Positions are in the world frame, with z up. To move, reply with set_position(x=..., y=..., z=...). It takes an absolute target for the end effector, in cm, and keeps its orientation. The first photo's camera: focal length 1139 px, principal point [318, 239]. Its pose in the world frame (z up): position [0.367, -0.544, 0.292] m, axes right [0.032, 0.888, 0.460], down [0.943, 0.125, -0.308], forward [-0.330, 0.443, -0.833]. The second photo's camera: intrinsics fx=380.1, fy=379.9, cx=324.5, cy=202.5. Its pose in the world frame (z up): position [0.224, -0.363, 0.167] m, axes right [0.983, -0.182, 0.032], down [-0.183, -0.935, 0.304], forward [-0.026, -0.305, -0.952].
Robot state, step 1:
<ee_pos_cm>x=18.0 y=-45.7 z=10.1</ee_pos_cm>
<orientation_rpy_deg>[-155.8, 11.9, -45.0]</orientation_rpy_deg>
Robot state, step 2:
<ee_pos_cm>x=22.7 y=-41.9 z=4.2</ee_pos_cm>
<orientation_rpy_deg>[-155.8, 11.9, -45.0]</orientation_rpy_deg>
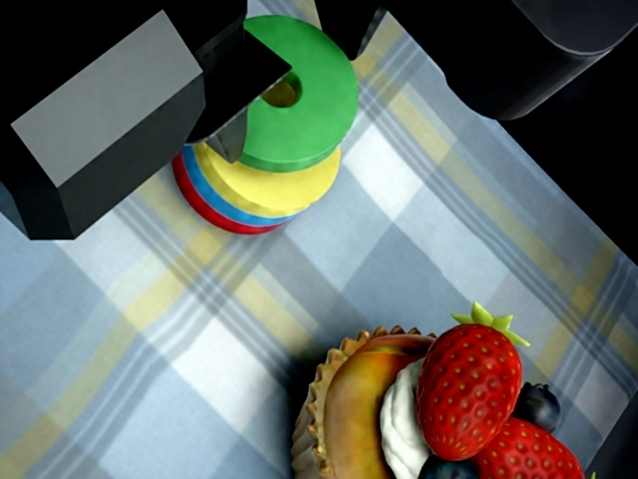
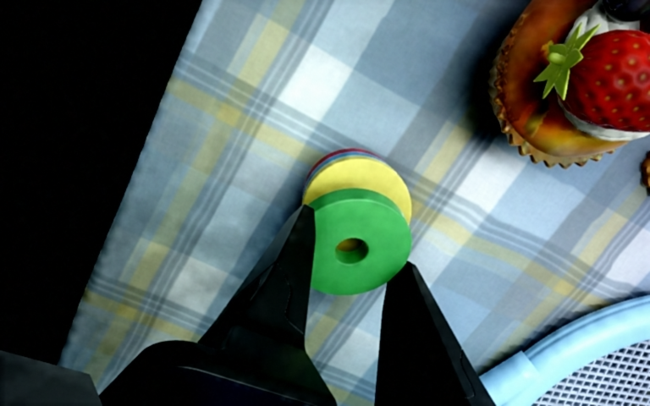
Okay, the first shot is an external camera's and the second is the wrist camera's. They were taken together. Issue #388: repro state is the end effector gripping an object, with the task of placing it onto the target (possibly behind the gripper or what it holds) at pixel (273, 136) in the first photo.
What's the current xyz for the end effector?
x=22.7 y=-41.9 z=4.2
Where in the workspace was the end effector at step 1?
x=18.0 y=-45.7 z=10.1
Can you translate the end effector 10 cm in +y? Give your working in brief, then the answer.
Now at x=22.7 y=-41.9 z=4.2
Move by x=0.0 y=10.0 z=0.0
x: 22.7 + 0.0 = 22.7
y: -41.9 + 10.0 = -31.9
z: 4.2 + 0.0 = 4.2
=> set_position(x=22.7, y=-31.9, z=4.2)
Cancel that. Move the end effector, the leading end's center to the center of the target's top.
set_position(x=23.2, y=-41.4, z=3.0)
